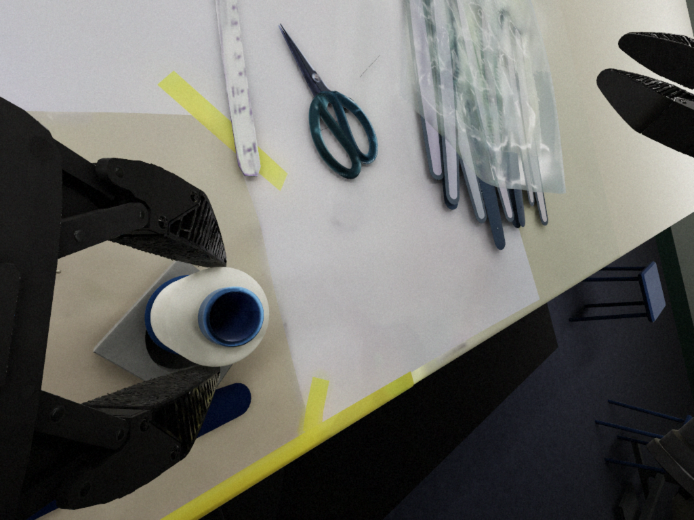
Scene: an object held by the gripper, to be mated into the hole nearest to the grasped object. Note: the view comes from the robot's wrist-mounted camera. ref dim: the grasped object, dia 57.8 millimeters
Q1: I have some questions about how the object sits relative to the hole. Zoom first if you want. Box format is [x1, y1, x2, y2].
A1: [80, 230, 300, 450]
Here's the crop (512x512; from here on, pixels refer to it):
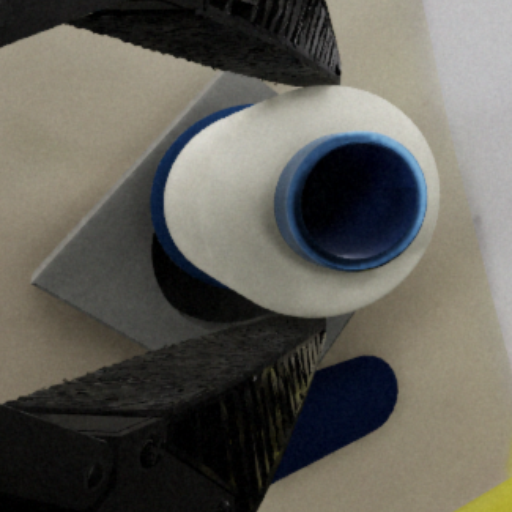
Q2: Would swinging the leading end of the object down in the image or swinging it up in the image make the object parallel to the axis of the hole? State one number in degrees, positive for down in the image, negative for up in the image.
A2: 0
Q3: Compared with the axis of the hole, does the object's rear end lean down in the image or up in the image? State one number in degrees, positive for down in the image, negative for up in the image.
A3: 0
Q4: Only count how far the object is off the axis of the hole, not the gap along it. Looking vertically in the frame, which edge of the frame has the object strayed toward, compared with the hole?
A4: The top edge
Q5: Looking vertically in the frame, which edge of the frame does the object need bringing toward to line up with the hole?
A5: The bottom edge
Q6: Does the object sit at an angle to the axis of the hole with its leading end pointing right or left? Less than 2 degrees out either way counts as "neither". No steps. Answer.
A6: neither
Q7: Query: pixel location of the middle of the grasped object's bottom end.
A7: (255, 195)
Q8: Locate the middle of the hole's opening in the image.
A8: (256, 240)
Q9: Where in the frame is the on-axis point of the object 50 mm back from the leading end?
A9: (291, 196)
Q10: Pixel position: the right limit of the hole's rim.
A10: (348, 237)
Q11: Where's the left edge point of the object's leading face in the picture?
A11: (150, 196)
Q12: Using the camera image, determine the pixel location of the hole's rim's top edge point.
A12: (262, 149)
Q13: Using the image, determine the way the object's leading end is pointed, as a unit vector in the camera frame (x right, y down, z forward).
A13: [-0.56, 0.12, 0.82]
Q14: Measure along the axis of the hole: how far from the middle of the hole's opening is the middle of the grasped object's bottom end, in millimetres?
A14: Can't tell exactly from nearly end-on: about 0 to 11 mm. A side view would settle it.
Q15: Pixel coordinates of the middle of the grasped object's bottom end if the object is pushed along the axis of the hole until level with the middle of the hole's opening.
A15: (250, 195)
